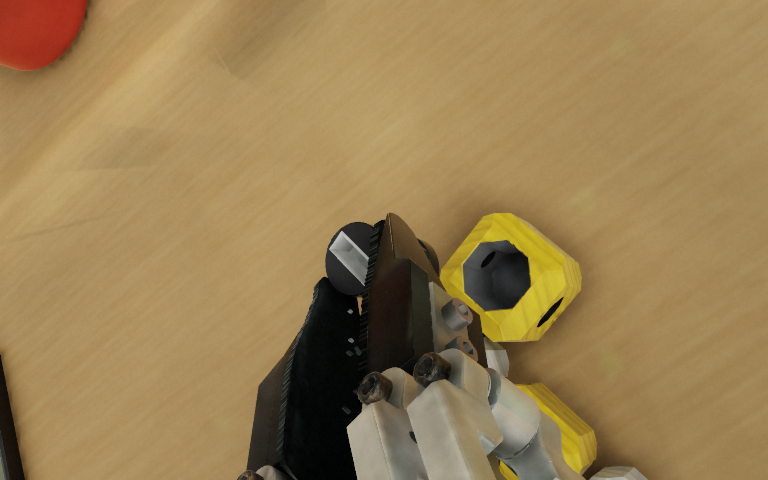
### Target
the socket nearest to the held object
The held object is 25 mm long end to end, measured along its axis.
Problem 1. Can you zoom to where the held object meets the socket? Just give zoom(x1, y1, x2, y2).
zoom(280, 150, 610, 480)
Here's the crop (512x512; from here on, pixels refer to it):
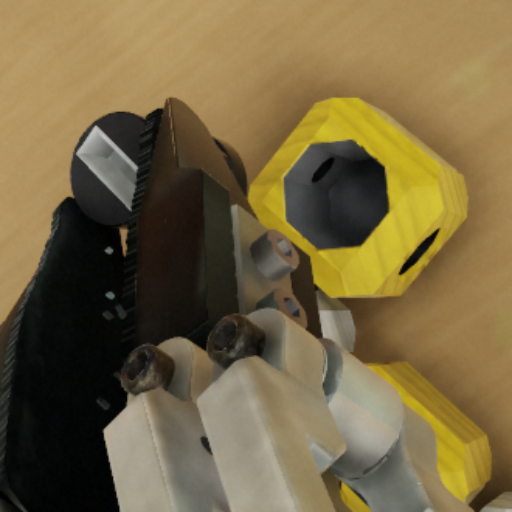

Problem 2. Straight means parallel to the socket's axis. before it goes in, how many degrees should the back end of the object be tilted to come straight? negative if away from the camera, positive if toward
+10°

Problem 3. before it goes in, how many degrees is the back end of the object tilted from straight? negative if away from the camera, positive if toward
-10°

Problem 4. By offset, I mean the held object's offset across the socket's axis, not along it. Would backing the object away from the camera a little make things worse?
Yes

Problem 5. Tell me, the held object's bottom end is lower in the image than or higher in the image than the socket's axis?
Lower

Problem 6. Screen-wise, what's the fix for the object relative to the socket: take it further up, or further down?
Take it further up on the screen.
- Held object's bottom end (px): [207, 188]
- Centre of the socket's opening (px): [334, 193]
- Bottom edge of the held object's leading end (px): [196, 238]
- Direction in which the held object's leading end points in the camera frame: [0.57, 0.15, 0.81]
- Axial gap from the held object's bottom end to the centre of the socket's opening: 14.8 mm
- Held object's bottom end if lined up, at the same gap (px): [305, 186]
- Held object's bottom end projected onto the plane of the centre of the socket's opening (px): [241, 196]
